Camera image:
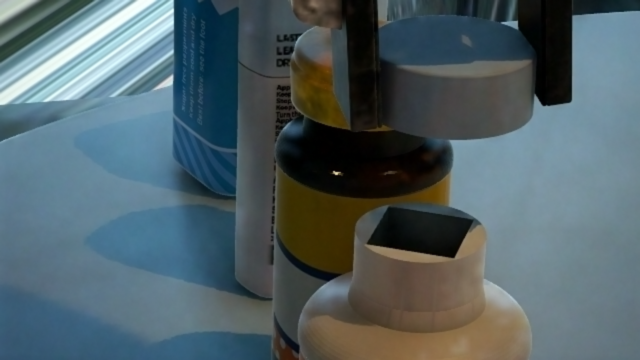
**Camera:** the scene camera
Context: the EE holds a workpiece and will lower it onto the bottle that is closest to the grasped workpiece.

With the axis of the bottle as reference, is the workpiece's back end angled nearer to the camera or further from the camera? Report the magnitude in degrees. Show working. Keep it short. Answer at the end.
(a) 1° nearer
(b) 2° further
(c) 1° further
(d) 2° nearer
If it were straight, the workpiece would be seen about 66° from end-on
It's seen about 68° from end-on
Its back end leans 68 - 66 = 2° further from the camera, so its bottom points nearer to the camera
Answer: b
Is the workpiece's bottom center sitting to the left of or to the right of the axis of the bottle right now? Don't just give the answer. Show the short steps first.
Bottom at (448, 106), bottle at (420, 231)
Gap along the axis ≈ 28.7 mm
Pushed straight on, it lands at (441, 216)
Its miss has a component of 20.1 px to the right
Scale that way ≈ 4.23 px/mm
Offset = 20.1 / 4.23 = 4.8 mm
Answer: right
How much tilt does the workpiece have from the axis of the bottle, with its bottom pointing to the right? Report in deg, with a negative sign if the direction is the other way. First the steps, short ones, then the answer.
Bottom at (448, 106)
10 mm back along its center line: (450, 66)
If it were straight, that would be at (451, 67)
The difference has a component of 0.3 px to the left
At about 4.33 px/mm, that's 0.3 / 4.33 = 0.1 mm
Its back end leans asin(0.1 / 10) = 1° that way, so its bottom points to the right
Answer: +1
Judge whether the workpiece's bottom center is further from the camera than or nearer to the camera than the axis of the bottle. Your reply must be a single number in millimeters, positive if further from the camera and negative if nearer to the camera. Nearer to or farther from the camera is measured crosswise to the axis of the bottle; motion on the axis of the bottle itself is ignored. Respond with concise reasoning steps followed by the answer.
Bottom at (448, 106), bottle at (420, 231)
Gap along the axis ≈ 28.7 mm
Pushed straight on, it lands at (441, 216)
Its miss has a component of 16.5 px further from the camera
Scale that way ≈ 1.91 px/mm
Offset = 16.5 / 1.91 = 8.6 mm
Answer: +8.6
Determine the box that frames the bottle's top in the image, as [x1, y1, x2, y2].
[355, 202, 486, 262]
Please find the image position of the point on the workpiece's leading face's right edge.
(533, 110)
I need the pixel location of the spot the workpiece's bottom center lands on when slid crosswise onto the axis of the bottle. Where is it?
(427, 120)
